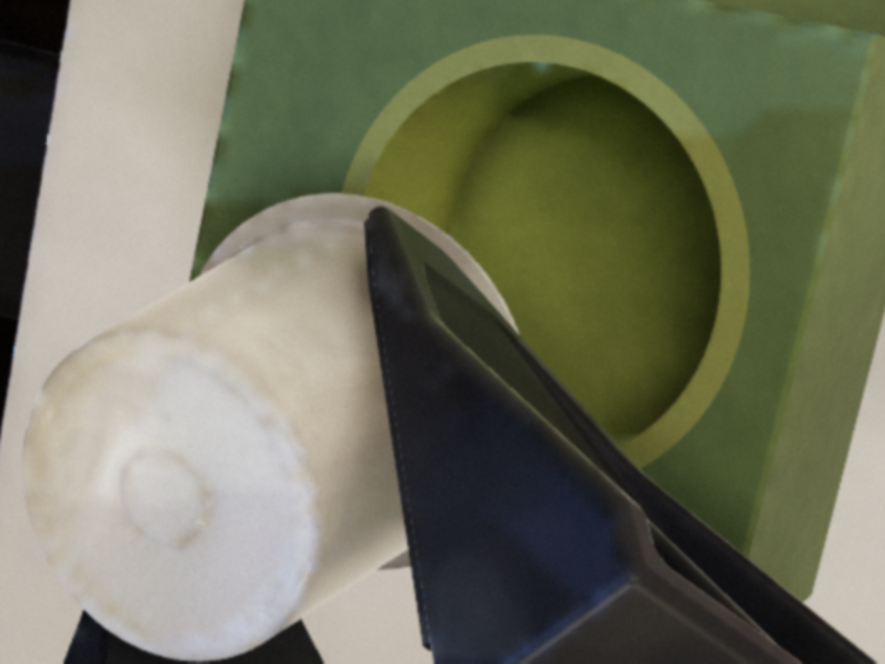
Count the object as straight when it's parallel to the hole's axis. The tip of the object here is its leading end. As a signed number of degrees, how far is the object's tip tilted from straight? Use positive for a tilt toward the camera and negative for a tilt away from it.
-5°
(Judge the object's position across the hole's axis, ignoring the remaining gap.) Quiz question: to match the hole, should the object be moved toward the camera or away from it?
Toward it
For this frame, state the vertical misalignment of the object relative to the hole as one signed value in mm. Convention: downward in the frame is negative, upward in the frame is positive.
-11.5 mm
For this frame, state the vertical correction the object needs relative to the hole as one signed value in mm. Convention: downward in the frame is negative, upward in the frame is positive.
+11.5 mm
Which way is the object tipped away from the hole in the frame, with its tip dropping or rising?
rising
